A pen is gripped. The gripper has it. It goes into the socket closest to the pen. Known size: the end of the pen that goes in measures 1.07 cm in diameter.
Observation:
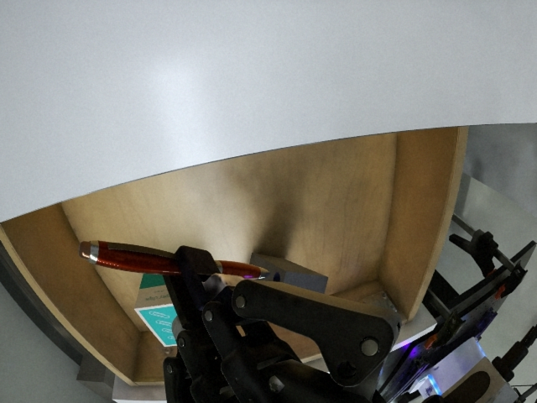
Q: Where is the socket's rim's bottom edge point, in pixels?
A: (275, 287)
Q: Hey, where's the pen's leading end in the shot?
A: (268, 273)
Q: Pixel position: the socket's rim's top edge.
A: (277, 272)
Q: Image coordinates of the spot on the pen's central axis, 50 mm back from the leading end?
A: (219, 270)
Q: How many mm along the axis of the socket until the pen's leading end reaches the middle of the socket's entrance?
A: 8.9 mm
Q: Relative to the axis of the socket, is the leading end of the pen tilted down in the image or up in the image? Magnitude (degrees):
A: up, 4°
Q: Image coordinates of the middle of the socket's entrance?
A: (276, 280)
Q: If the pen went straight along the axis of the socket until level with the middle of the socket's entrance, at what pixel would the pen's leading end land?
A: (278, 275)
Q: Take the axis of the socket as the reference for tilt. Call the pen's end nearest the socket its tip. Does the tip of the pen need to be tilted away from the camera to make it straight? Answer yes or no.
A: no
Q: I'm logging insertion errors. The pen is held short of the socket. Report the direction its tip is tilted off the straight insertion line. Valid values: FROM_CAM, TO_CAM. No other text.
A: FROM_CAM
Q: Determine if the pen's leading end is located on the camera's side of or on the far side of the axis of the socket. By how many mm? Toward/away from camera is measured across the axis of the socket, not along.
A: camera's side, 2.3 mm
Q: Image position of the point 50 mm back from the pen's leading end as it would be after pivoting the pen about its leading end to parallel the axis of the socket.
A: (204, 262)
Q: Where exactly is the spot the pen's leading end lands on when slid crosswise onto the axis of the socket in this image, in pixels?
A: (266, 278)
